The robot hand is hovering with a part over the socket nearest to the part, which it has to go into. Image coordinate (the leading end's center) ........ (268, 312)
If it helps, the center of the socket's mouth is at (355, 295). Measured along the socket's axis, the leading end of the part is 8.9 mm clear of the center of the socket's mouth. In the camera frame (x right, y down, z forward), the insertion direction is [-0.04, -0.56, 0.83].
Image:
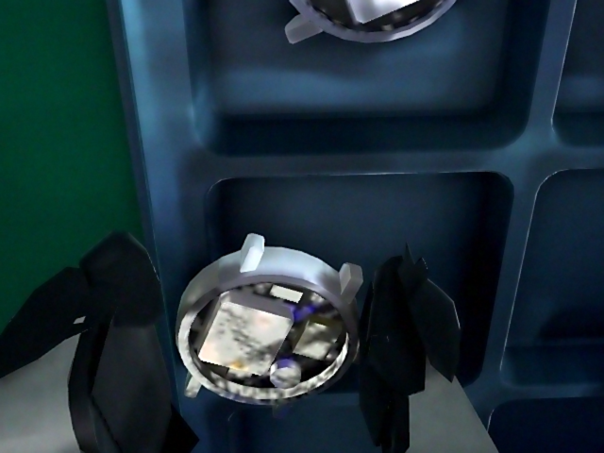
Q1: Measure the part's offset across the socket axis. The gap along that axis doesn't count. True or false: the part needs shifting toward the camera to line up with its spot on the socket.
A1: False
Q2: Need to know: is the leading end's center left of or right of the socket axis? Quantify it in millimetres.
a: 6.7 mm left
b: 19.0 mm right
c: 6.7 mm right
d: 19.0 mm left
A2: d
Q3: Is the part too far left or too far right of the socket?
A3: left
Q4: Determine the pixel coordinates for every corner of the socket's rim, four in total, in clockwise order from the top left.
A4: (202, 179), (517, 170), (477, 387), (223, 396)
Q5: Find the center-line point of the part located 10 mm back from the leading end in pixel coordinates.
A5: (268, 345)
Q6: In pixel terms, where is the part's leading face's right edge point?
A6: (354, 305)
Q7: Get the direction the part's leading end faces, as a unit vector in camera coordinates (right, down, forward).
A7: [-0.04, -0.57, 0.82]
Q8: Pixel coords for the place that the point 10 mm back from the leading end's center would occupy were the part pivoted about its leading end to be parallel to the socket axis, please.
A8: (268, 345)
